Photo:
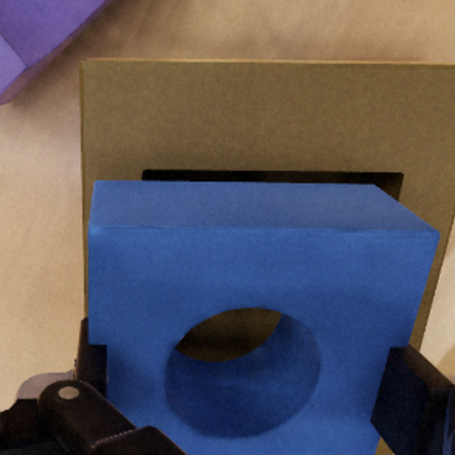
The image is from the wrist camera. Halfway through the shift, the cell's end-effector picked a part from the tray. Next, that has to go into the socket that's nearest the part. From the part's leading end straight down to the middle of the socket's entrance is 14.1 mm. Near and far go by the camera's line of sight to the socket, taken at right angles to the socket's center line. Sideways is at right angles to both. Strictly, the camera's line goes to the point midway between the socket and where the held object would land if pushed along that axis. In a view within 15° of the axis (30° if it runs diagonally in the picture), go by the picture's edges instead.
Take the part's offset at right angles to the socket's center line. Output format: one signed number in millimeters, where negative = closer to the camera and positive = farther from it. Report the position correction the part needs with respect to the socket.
6.6
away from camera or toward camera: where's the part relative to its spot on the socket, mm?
toward camera, 6.6 mm
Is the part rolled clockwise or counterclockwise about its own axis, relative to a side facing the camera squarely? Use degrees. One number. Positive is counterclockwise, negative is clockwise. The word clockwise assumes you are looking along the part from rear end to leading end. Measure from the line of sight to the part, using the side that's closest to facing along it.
-22.8
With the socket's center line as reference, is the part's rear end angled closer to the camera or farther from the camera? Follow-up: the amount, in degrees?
4.1° farther
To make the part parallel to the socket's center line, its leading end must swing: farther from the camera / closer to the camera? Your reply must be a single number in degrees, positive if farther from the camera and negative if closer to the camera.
4.1
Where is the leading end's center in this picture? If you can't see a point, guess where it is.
[220, 308]
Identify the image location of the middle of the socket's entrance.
[258, 293]
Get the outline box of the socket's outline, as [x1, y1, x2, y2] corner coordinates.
[136, 168, 404, 397]
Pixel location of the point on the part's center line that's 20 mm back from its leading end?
[232, 342]
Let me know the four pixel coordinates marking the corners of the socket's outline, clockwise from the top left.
[141, 168], [404, 172], [356, 397], [136, 393]
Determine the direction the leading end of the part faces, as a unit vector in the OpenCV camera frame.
[-0.02, -0.50, 0.87]
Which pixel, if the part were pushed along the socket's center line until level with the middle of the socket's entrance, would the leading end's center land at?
[215, 290]
